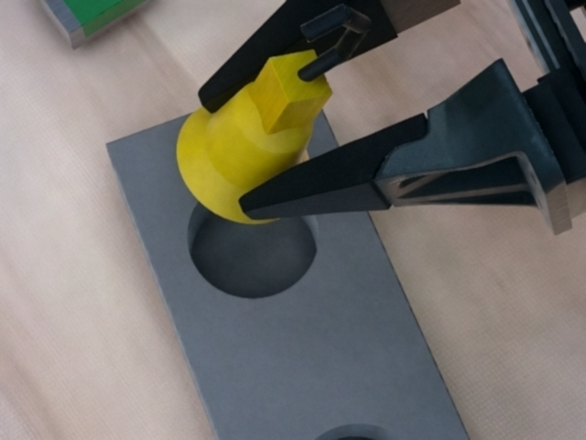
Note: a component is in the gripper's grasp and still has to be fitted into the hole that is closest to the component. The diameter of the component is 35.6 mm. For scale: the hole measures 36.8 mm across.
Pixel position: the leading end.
(244, 160)

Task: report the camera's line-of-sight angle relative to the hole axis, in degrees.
19°

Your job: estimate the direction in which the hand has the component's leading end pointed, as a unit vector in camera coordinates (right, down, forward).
[-0.33, 0.41, 0.85]

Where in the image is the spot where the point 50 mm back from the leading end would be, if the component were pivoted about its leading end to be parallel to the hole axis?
(238, 74)

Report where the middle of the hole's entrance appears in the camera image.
(252, 235)

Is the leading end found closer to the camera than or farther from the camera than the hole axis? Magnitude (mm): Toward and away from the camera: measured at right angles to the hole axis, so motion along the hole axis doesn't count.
Farther, 7.2 mm

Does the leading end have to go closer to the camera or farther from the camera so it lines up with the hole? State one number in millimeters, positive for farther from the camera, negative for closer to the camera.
-7.2

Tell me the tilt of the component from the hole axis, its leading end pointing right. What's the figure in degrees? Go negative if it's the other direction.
-19

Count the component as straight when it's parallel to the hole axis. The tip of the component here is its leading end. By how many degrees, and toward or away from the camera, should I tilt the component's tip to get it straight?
5 degrees, away from the camera.

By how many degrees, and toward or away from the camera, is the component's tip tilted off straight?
5 degrees, toward the camera.

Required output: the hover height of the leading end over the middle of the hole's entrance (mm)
37.8 mm

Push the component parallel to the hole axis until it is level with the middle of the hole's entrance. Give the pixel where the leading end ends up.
(247, 211)
